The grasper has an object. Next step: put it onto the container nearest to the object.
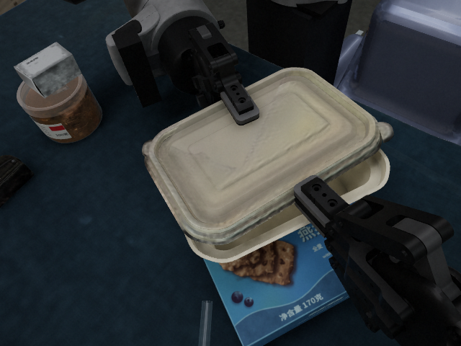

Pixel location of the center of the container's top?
(270, 163)

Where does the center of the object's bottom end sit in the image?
(259, 144)

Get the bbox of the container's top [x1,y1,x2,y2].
[149, 81, 406, 276]

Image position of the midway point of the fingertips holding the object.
(309, 194)

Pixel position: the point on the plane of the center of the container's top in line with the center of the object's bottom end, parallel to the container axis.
(259, 150)

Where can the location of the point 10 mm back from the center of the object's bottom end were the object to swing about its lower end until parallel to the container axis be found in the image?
(259, 137)

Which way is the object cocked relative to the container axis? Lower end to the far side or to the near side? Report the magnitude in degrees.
Near side, 5 degrees

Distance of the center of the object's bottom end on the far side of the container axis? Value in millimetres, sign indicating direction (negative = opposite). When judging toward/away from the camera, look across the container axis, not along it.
14

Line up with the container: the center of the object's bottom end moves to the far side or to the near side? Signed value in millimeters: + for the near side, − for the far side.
14

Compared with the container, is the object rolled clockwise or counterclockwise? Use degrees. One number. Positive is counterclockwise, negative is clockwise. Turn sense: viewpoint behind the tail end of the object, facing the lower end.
6

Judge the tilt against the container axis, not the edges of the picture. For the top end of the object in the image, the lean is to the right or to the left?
left

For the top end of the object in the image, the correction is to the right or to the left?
right
